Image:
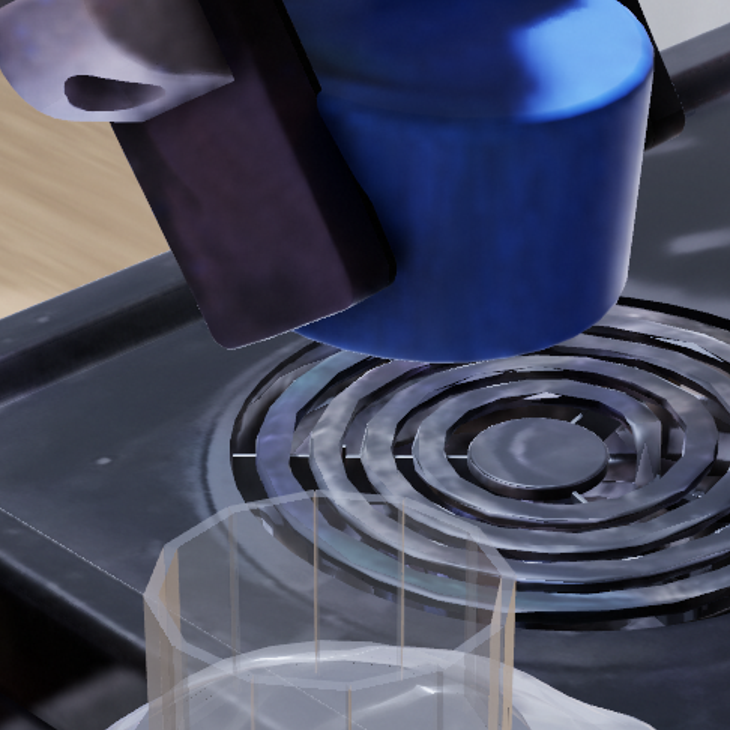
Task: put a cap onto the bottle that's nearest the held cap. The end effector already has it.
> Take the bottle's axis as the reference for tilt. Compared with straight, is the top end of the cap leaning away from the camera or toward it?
Toward
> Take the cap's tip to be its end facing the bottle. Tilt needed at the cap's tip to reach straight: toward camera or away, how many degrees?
Toward, 2°
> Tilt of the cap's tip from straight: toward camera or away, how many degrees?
Away, 2°
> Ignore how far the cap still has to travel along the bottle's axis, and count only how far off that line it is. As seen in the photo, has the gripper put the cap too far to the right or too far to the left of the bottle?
It has put it too far to the right.
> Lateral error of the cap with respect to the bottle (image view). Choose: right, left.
Right
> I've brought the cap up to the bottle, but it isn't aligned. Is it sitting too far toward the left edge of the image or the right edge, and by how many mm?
The right edge, 9 mm
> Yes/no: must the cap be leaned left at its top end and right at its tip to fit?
yes
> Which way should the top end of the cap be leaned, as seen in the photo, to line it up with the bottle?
Left
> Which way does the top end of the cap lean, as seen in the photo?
Right
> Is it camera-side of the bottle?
No.
